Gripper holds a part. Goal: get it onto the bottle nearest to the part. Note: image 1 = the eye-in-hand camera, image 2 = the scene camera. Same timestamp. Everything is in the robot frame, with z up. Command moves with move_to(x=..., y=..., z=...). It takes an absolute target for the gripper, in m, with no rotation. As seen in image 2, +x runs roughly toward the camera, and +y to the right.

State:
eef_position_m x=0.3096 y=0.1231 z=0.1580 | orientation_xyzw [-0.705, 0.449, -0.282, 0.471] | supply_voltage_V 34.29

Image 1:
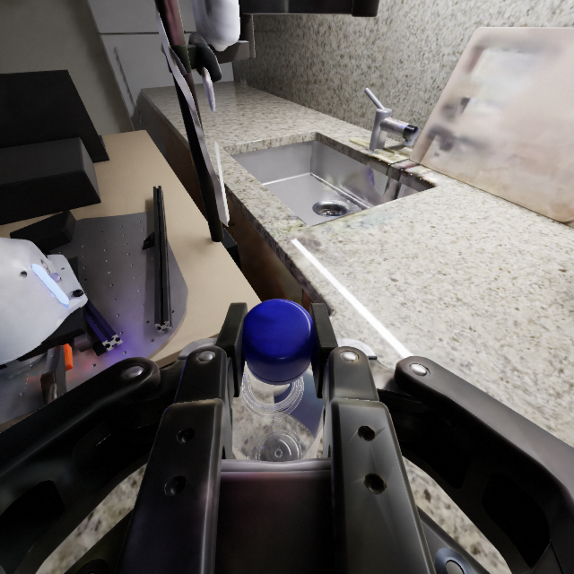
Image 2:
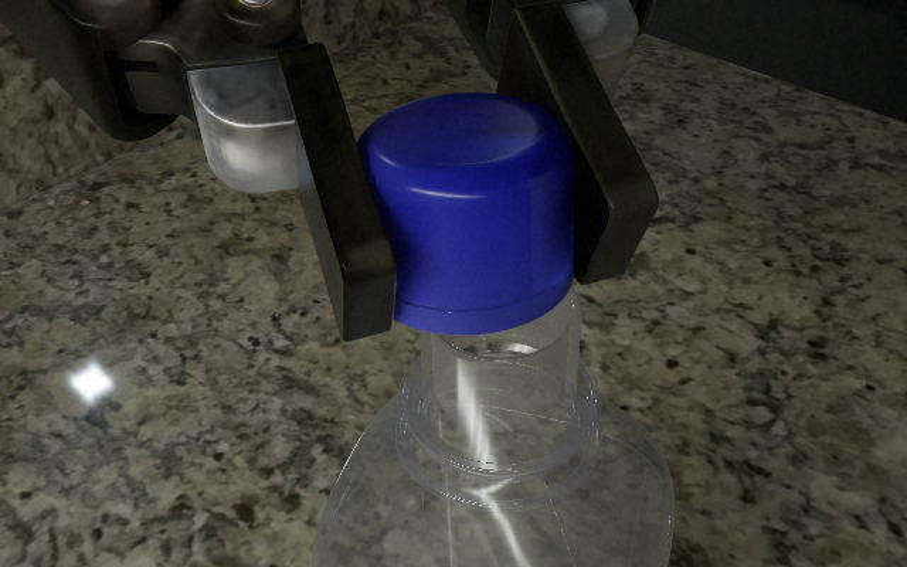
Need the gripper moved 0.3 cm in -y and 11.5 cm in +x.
move_to(x=0.4246, y=0.1201, z=0.1580)

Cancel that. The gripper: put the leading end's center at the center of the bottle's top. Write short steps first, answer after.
Now at x=0.3096 y=0.1231 z=0.1580
Move by x=-0.0018 y=0.0044 z=-0.0081
x: 0.3096 - 0.0018 = 0.3078
y: 0.1231 + 0.0044 = 0.1275
z: 0.1580 - 0.0081 = 0.1499
=> move_to(x=0.3078, y=0.1275, z=0.1499)
